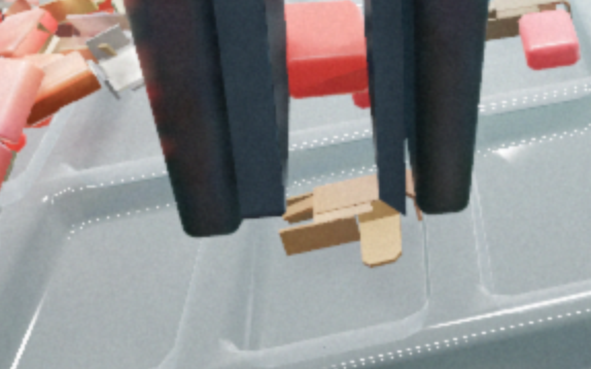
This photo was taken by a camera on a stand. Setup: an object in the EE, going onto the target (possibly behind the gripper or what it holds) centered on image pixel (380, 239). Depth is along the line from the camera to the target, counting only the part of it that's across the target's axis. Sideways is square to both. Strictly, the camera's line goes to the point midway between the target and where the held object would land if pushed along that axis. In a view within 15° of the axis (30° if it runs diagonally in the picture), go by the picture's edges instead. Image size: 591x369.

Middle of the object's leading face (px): [325, 70]
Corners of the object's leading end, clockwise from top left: [276, 45], [362, 39], [377, 96], [283, 105]
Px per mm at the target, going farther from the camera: 5.4
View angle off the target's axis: 53°
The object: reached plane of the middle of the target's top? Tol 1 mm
No
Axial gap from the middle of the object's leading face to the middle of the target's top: 25.1 mm
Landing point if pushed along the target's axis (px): [382, 272]
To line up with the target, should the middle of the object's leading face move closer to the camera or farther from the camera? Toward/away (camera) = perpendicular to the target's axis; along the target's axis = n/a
Farther
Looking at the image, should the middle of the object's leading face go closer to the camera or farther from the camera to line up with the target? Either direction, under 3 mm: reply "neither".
Farther
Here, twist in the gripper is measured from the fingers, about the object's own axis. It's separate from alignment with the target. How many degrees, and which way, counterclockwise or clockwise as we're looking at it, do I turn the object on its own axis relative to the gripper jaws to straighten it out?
4 degrees clockwise
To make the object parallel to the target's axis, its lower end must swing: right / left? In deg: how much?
Right, 10°
